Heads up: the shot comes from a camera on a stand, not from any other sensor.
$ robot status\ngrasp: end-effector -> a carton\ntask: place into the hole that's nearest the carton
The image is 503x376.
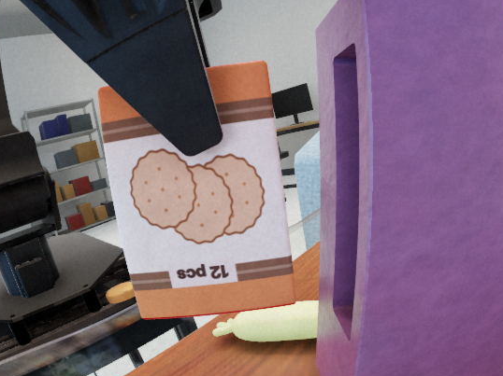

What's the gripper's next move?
Swing the carton's back end 6° up in the image, pivoting on its leading end. Shift the carton 4.5 mm down in the image and 18.5 mm towards the camera. Then slide it straight in.
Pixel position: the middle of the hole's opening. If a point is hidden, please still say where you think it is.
x=346, y=198
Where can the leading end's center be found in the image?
x=280, y=185
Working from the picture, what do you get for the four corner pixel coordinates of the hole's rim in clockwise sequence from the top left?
x=332, y=58, x=355, y=41, x=349, y=343, x=332, y=308
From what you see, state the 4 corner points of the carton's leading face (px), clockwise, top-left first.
x=266, y=58, x=297, y=305, x=290, y=282, x=263, y=70
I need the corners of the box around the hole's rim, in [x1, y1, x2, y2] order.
[332, 41, 355, 343]
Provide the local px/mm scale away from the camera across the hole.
1.2
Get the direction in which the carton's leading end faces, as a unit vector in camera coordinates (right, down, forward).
[0.99, -0.14, 0.03]
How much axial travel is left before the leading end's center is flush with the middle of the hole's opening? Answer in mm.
14.2 mm
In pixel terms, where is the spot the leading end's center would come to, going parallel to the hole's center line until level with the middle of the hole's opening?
x=327, y=182
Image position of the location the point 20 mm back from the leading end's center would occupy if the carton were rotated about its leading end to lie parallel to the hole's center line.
x=213, y=187
